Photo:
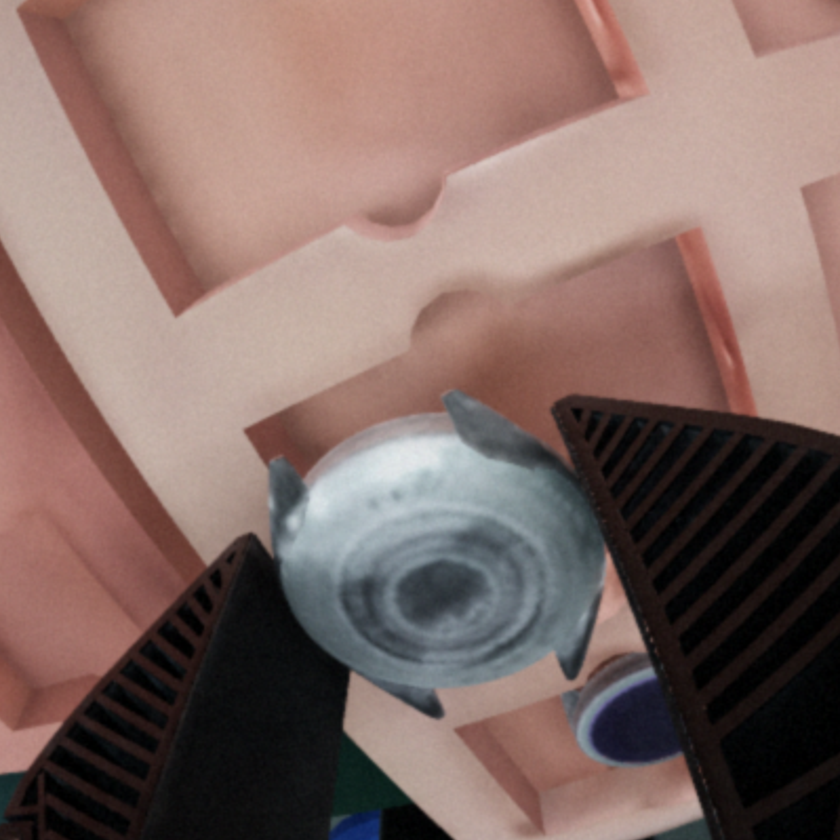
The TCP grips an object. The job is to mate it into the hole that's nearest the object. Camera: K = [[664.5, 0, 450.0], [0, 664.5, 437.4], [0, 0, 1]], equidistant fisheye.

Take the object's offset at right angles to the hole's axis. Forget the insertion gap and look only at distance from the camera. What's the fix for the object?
Move it away from the camera.
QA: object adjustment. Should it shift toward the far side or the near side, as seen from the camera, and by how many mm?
Far side, 5.4 mm
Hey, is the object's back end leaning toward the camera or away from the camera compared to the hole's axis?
Away
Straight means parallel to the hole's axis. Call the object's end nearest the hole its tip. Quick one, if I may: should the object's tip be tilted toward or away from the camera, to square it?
Away
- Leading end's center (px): (441, 547)
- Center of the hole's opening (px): (537, 479)
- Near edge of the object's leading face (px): (410, 410)
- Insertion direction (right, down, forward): [-0.03, -0.44, 0.90]
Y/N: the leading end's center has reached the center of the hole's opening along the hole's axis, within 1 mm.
No
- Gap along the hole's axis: 22.3 mm
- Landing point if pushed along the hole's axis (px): (438, 467)
